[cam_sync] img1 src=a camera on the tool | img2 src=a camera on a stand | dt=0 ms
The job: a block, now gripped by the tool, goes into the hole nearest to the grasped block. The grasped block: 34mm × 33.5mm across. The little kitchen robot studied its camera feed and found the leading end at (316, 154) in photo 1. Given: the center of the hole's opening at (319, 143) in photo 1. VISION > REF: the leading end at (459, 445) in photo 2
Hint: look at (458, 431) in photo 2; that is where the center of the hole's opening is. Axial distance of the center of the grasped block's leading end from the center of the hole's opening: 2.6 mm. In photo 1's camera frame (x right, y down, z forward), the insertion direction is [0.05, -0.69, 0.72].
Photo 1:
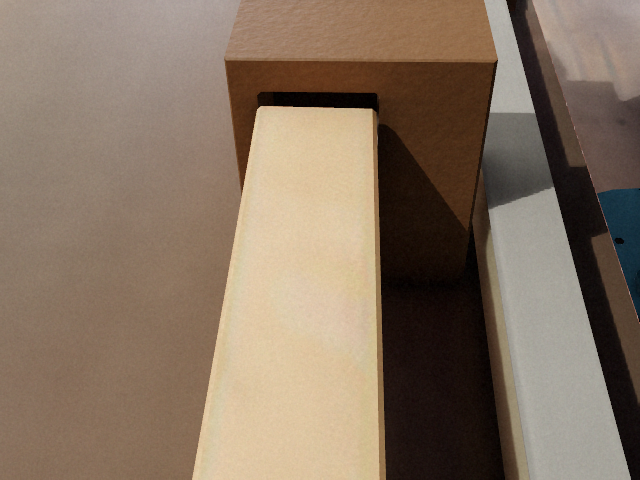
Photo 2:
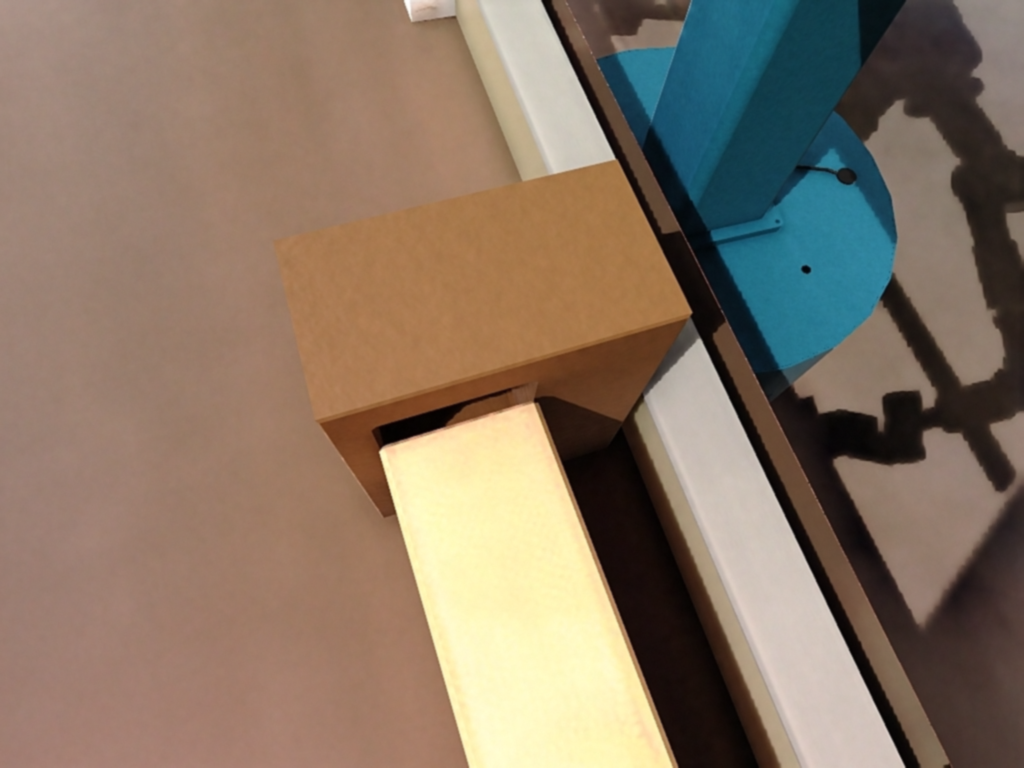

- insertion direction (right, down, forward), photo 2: [-0.32, -0.88, 0.35]
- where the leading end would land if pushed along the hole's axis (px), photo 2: (455, 435)
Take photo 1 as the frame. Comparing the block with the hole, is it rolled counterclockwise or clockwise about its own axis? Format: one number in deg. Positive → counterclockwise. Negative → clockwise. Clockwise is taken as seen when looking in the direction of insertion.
-1
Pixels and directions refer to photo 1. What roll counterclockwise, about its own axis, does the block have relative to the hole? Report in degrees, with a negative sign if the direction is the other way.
-1
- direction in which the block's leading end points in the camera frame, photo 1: [0.04, -0.70, 0.71]
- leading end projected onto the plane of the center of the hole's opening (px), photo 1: (317, 148)
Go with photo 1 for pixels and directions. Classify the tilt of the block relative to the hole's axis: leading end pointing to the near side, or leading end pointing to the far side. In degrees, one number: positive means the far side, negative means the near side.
-1
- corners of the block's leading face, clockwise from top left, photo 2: (377, 446), (537, 397), (522, 445), (393, 486)
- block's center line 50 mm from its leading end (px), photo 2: (535, 676)
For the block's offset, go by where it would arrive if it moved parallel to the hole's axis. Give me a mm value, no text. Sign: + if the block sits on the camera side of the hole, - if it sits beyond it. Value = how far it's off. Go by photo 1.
-2
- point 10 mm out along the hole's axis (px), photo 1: (317, 163)
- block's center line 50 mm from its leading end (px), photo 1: (308, 278)
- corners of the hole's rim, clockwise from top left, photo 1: (256, 91), (379, 92), (375, 189), (265, 187)
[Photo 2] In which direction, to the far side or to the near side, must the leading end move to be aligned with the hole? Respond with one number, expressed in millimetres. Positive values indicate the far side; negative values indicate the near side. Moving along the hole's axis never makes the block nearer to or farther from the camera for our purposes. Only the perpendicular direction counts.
-2
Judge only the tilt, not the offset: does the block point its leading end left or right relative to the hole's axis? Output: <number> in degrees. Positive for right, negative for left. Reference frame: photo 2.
-1
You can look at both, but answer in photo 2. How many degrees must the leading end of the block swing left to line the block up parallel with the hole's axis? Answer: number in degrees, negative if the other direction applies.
-1
